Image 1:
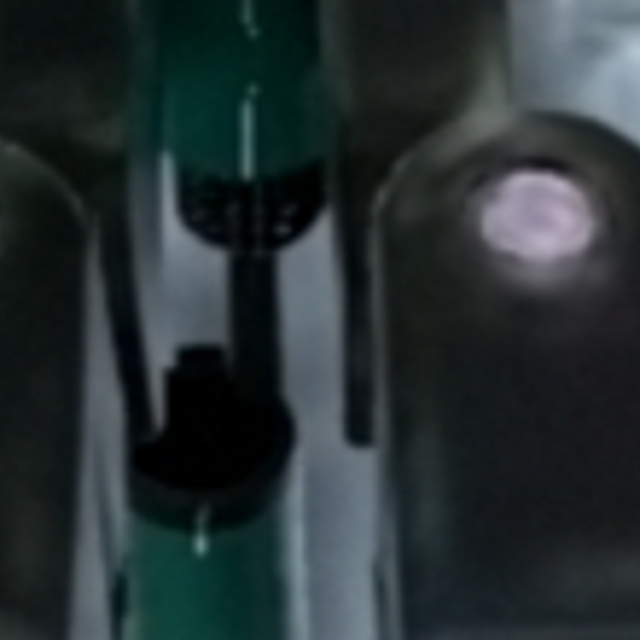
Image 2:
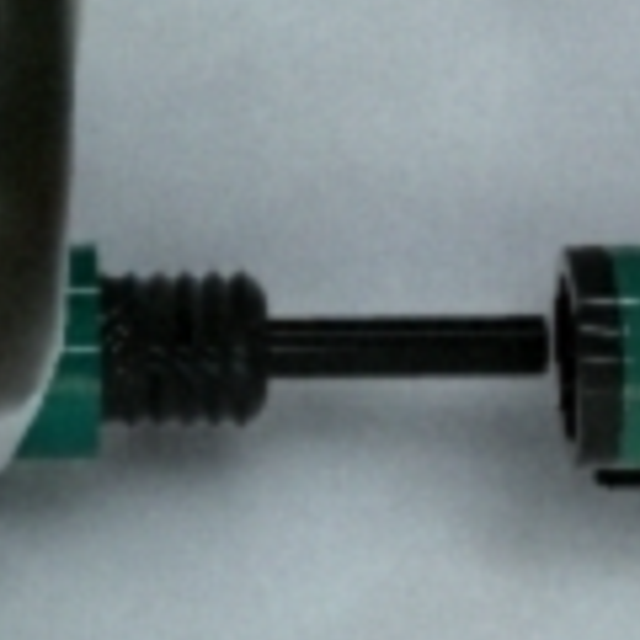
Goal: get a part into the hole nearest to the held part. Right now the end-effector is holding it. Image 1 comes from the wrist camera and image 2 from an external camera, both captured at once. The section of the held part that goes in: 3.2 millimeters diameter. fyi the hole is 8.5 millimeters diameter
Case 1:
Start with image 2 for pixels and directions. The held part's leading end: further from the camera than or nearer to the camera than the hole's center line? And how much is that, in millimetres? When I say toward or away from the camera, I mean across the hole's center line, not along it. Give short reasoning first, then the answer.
Image 2: leading end at (544, 345), hole at (567, 358)
Image 1: leading end at (258, 384), hole at (198, 433)
Let g be the gap along the axis, d the offset away from image 2's camera, and s the offset downward in image 2
s ≈ -0.7 mm
In image 2 it looks 1.2 mm out along the axis: 0.99 g + 0.12 d = 1.2
In image 1 it looks 3.6 mm across the axis (right is positive): 0.65 d - 0.76 s = 3.6
Solving: g = 0.6 mm, d = 4.7 mm
Final answer: 4.7 mm further
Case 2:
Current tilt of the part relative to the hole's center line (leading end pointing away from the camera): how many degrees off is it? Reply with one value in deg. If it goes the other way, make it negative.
3
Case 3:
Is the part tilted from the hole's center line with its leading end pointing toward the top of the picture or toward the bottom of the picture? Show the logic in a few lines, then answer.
Leading end at (544, 345)
20 mm back along its center line: (157, 350)
If it were straight, that would be at (157, 365)
The difference has a component of 15.6 px toward the top of the picture
At about 19.57 px/mm, that's 15.6 / 19.57 = 0.8 mm
Its back end leans asin(0.8 / 20) = 2° that way, so its leading end points toward the bottom of the picture
Final answer: down
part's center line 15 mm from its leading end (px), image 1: (250, 205)
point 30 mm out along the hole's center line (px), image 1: (175, 27)
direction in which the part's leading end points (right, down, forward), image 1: [0.10, 0.70, 0.71]
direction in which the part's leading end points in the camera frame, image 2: [0.99, 0.00, 0.11]
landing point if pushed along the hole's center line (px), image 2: (556, 345)
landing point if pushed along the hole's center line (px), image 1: (258, 392)
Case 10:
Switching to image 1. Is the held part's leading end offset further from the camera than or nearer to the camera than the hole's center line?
further
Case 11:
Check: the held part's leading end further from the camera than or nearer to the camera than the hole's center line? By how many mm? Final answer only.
3.0 mm further
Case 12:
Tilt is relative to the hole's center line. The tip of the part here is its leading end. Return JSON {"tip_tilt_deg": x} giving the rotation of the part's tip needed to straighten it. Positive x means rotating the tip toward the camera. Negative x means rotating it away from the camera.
{"tip_tilt_deg": 4}
